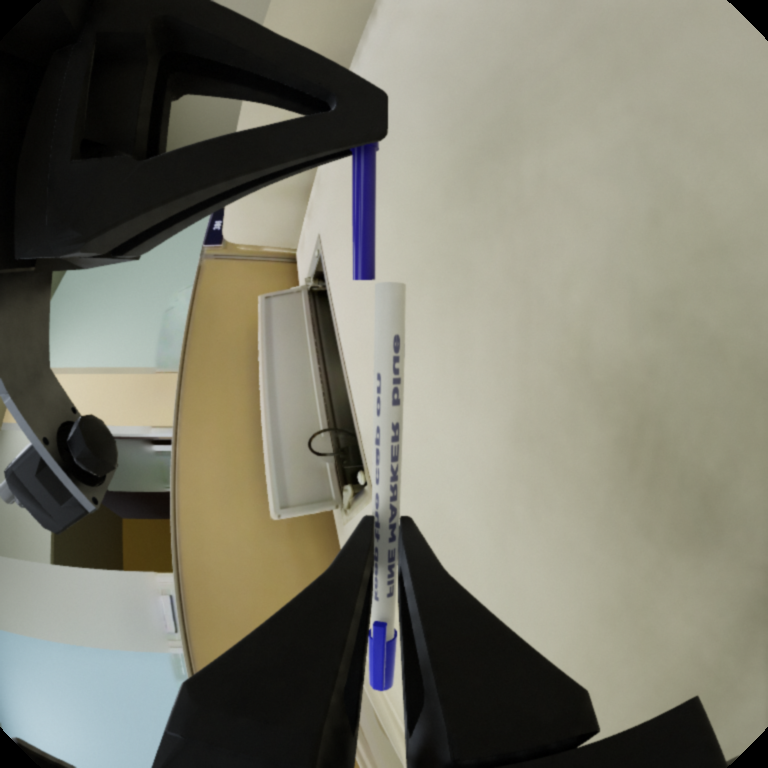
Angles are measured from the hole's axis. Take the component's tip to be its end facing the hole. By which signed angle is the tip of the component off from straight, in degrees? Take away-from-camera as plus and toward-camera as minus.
+11°
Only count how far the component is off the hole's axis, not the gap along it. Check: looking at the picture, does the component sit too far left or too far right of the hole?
Too far left
